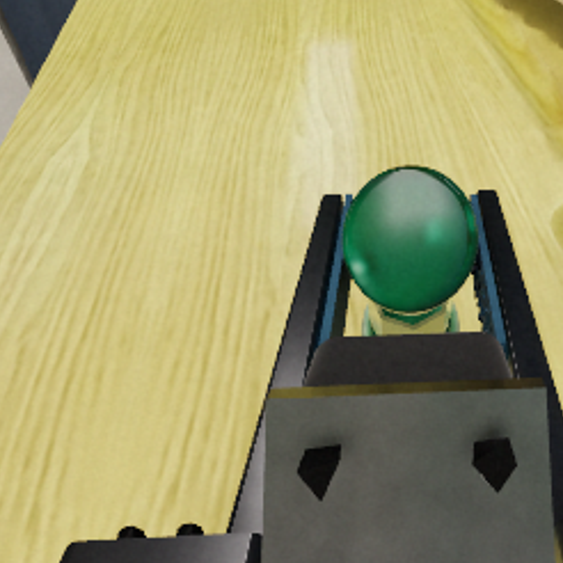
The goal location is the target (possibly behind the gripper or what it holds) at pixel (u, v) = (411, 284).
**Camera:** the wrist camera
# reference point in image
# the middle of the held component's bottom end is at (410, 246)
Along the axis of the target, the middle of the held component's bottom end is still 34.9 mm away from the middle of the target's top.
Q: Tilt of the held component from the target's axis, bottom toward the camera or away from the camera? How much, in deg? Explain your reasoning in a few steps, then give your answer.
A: If it were straight, the held component would be seen about 32° from end-on
It's seen about 8° from end-on
Its back end leans 32 - 8 = 24° toward the camera, so its bottom points away from the camera
Final answer: Away, 24 deg

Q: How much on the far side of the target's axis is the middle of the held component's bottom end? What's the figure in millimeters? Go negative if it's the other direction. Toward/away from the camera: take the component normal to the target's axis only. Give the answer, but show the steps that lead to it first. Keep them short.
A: Bottom at (410, 246), target at (411, 284)
Gap along the axis ≈ 34.9 mm
Pushed straight on, it lands at (410, 309)
Its miss has a component of 25.7 px toward the camera
Scale that way ≈ 3.06 px/mm
Offset = 25.7 / 3.06 = 8.4 mm
Final answer: -8.4
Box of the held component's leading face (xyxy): [350, 185, 469, 314]
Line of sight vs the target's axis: 29 deg
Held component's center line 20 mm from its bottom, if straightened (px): (410, 202)
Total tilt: 25 deg
